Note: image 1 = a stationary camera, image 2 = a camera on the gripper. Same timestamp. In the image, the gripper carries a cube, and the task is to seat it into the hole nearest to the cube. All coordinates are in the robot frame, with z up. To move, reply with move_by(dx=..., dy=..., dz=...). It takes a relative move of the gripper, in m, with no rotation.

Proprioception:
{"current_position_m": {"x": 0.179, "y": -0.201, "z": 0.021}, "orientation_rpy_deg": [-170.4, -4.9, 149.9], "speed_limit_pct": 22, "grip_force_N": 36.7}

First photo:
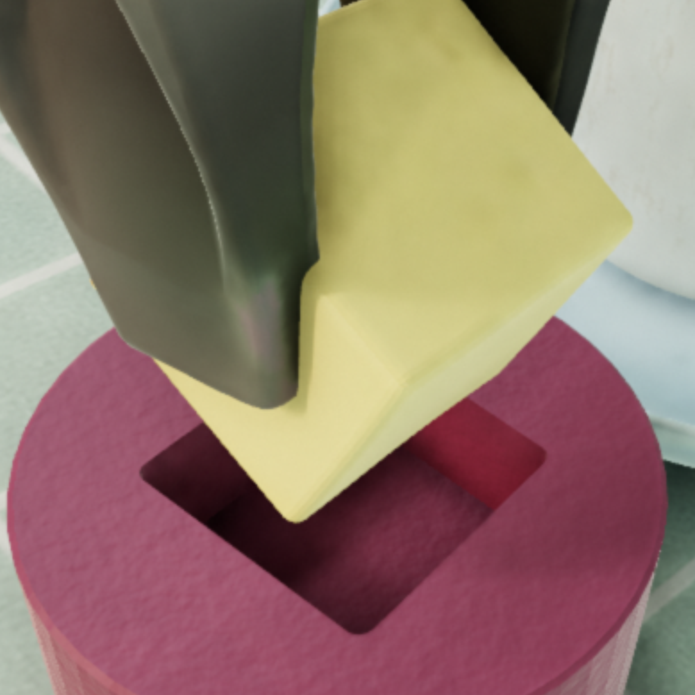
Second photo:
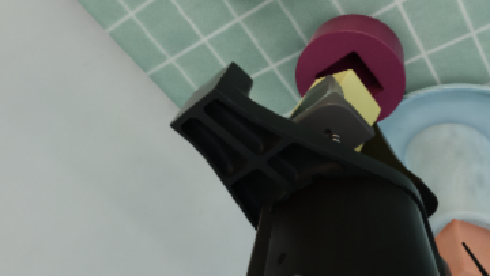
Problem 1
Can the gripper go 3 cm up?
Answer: move_by(dx=0.000, dy=0.000, dz=0.030)

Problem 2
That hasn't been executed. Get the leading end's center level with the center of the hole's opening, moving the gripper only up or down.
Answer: move_by(dx=0.000, dy=0.000, dz=-0.023)
